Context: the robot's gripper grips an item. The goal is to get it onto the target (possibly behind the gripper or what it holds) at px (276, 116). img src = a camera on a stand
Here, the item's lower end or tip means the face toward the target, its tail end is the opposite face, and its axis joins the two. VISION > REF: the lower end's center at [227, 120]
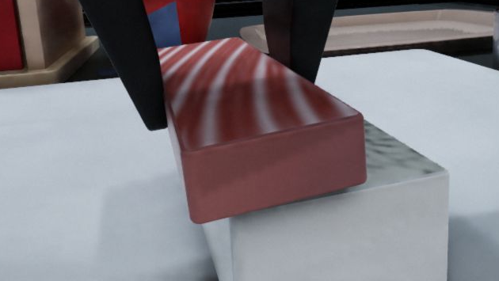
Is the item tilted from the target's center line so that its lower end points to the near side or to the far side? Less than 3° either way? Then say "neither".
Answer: neither
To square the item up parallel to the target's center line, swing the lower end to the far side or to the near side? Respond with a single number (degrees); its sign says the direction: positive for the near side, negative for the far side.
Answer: 1
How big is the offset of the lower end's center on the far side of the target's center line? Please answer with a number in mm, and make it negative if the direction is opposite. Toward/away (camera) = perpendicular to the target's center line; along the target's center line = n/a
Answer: -5.4
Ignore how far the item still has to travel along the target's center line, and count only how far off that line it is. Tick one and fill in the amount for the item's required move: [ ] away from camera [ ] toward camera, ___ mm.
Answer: Away from camera, 5.4 mm
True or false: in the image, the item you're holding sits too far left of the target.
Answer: True
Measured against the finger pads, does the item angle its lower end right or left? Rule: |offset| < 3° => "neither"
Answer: neither
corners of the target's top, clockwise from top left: [176, 88], [297, 74], [454, 166], [229, 210]
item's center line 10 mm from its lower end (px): [222, 75]
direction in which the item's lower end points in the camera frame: [0.11, 0.97, 0.21]
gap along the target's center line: 1.5 mm
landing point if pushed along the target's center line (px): [228, 127]
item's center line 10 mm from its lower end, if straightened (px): [224, 74]
